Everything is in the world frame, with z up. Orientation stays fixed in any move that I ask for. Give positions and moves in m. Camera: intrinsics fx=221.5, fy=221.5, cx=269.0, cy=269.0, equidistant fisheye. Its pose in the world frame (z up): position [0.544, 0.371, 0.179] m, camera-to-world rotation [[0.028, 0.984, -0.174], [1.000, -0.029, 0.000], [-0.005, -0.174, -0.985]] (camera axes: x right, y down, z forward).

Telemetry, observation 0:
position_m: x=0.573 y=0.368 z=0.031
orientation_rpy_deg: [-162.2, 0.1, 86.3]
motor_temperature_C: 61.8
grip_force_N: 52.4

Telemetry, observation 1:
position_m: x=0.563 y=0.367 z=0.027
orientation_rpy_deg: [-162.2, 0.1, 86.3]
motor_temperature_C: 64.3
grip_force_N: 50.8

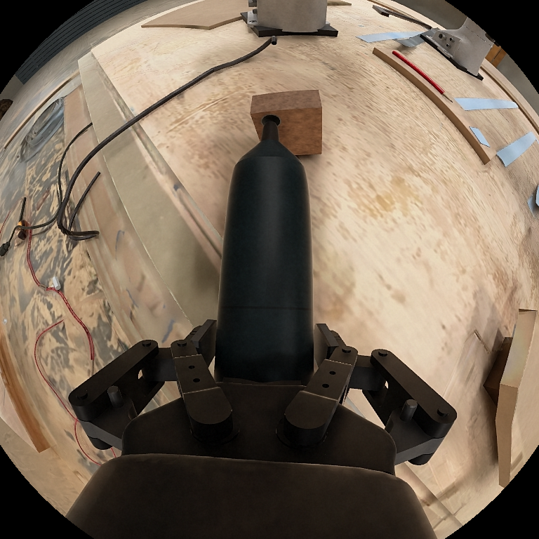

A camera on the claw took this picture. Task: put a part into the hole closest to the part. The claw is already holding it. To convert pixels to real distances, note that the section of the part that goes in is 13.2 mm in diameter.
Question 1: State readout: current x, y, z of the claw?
x=0.563 y=0.367 z=0.027

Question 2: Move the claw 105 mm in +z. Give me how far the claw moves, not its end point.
x=0.000 y=0.000 z=0.105

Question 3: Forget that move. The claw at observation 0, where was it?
x=0.573 y=0.368 z=0.031

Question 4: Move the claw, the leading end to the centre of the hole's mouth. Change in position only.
x=-0.003 y=0.000 z=0.002
